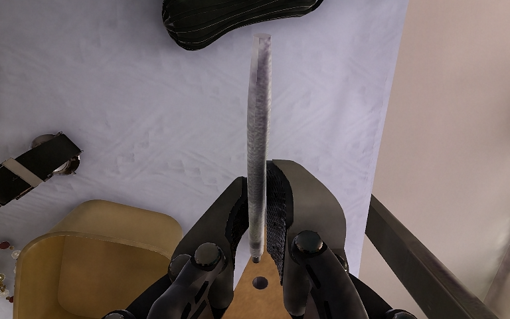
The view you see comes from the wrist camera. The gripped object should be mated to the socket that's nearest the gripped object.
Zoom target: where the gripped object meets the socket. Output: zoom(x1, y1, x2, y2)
zoom(200, 210, 300, 310)
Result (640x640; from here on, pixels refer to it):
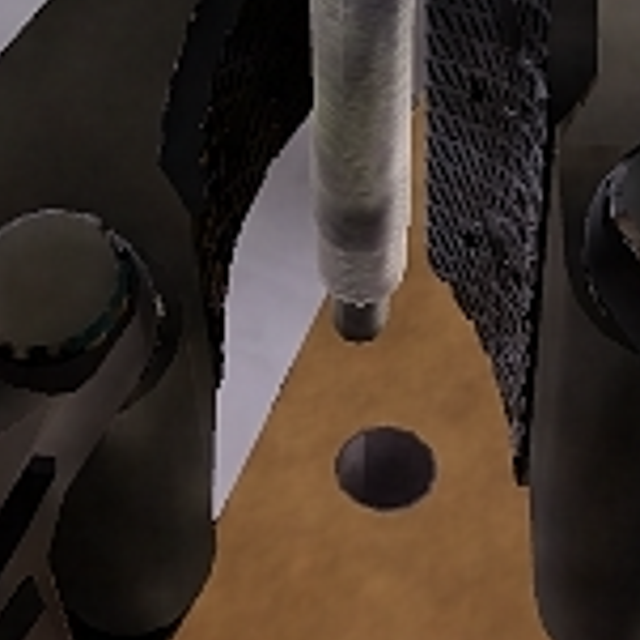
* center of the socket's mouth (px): (386, 467)
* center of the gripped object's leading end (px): (359, 317)
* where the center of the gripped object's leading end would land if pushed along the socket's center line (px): (358, 419)

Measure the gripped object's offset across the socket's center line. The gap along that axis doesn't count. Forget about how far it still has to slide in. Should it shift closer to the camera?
Yes

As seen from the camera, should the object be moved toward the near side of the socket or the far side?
near

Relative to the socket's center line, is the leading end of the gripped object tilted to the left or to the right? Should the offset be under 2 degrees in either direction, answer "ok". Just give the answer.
ok

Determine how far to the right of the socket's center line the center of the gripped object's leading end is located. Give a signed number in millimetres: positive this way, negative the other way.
-3

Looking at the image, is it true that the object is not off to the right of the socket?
Yes

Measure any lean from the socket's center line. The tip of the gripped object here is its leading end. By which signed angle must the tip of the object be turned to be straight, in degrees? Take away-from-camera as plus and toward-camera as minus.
-17°

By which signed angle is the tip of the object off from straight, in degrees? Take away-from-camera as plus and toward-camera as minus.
+17°
